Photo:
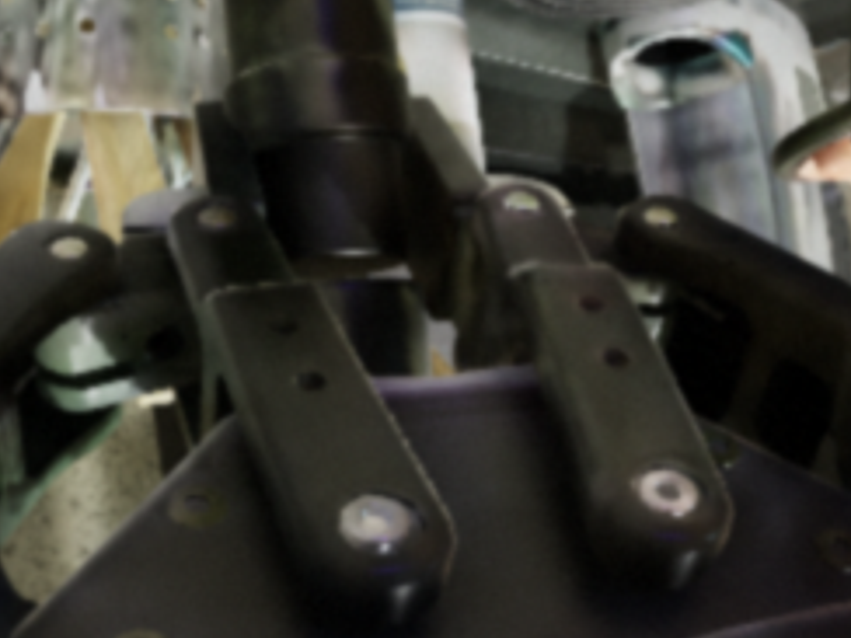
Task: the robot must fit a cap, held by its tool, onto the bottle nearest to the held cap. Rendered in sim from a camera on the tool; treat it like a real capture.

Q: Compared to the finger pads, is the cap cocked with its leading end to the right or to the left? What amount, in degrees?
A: Can't tell exactly from this view: probably between 46° left and 9° right. A closer look or another angle would help.

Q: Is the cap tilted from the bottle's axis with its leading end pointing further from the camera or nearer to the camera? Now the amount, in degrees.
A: 0°

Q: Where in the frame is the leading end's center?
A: [329, 291]

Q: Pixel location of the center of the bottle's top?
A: [329, 268]

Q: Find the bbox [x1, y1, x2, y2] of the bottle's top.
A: [250, 254, 408, 281]

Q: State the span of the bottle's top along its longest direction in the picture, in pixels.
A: 158 px

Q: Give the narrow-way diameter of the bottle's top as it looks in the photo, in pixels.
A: 24 px

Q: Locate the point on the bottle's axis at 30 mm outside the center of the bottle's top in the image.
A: [339, 463]

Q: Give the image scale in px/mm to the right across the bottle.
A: 6.5

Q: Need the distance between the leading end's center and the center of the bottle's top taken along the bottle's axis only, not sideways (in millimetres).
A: 3.3 mm

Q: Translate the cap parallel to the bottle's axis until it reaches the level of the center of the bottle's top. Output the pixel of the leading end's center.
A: [328, 270]
